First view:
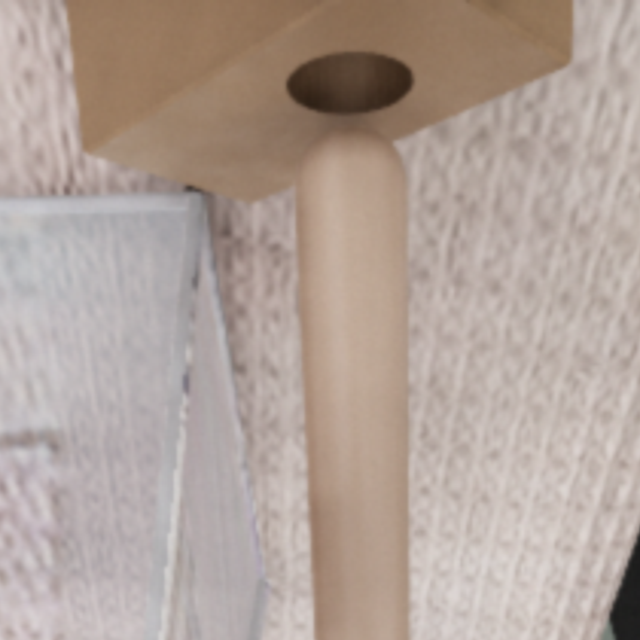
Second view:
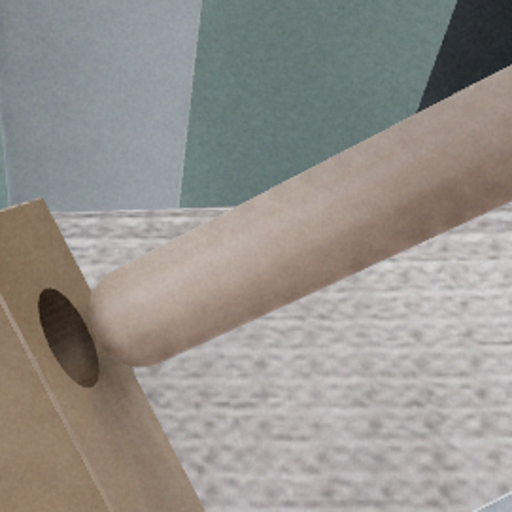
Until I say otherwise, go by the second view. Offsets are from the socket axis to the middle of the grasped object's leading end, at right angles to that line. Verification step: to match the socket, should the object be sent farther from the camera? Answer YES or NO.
NO
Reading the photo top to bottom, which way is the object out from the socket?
Toward the bottom
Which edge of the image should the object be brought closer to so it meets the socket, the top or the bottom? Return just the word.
top
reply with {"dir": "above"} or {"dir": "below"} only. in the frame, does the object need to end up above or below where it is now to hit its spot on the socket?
{"dir": "above"}
